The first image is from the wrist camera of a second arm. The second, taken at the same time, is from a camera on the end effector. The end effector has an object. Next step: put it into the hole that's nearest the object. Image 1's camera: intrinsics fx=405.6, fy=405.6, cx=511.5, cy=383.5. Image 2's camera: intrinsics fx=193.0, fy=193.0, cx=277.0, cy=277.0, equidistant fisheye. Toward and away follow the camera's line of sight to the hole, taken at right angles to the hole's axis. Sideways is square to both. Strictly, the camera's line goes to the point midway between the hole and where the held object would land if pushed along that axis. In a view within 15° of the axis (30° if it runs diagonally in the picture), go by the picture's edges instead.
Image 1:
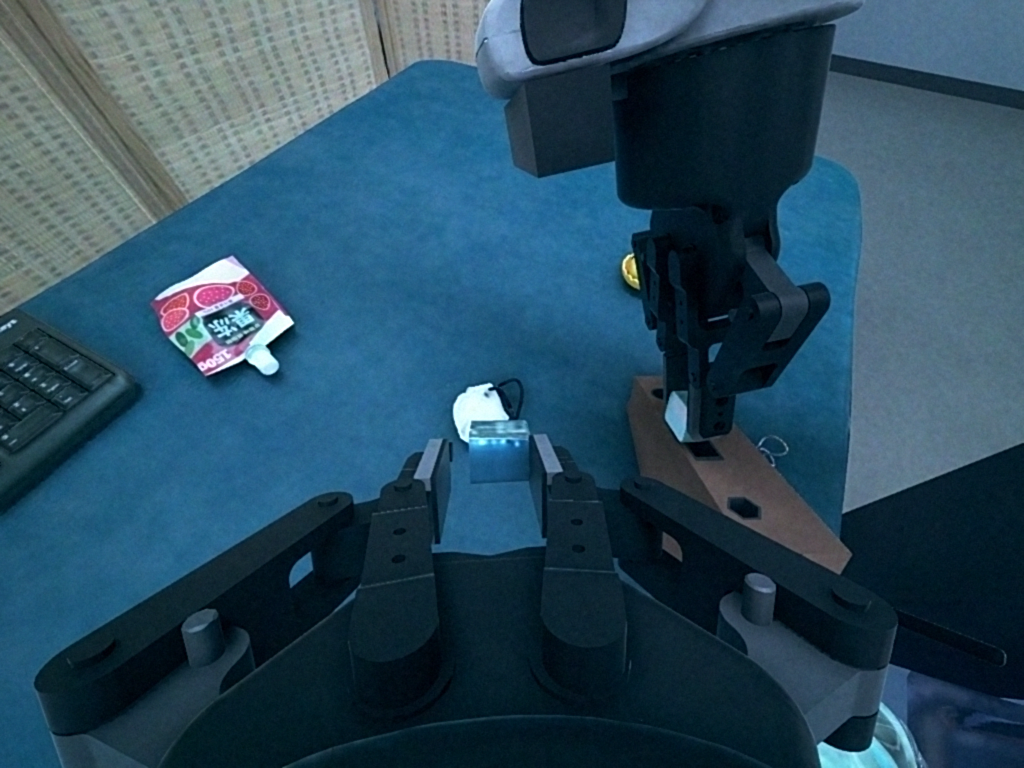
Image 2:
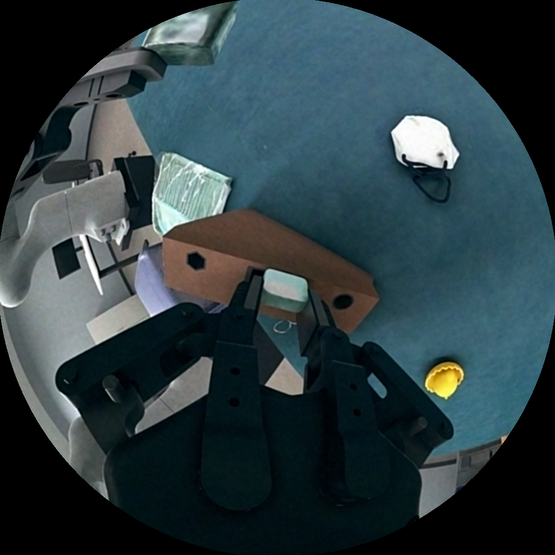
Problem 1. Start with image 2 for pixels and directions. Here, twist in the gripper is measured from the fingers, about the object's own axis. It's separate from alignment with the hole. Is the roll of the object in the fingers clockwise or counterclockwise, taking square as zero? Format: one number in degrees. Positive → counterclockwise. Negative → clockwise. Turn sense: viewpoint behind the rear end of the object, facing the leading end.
-1.5
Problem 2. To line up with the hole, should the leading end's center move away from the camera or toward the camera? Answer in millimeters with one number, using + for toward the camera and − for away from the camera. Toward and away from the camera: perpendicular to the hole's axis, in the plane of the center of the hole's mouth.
-6.3
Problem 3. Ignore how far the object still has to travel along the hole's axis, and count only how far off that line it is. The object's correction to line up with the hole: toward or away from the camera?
Away
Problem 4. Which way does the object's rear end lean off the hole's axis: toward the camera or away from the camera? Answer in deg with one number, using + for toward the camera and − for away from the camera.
1.0
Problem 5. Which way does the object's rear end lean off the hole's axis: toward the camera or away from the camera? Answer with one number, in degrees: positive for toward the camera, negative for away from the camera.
1.0
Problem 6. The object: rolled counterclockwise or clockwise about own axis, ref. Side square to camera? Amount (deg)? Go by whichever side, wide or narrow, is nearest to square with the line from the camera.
Clockwise, 14.3°
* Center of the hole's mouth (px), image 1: [695, 439]
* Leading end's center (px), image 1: [680, 429]
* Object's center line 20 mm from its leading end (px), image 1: [687, 402]
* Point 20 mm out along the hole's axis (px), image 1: [703, 411]
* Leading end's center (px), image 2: [284, 279]
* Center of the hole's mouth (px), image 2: [272, 283]
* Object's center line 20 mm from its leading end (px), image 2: [283, 300]
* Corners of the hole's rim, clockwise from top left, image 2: [252, 268], [298, 281], [291, 296], [248, 284]
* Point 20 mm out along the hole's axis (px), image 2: [270, 304]
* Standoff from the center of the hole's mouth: 3.6 mm
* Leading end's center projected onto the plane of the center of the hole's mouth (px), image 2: [284, 276]
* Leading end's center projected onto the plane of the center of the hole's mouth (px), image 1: [678, 434]
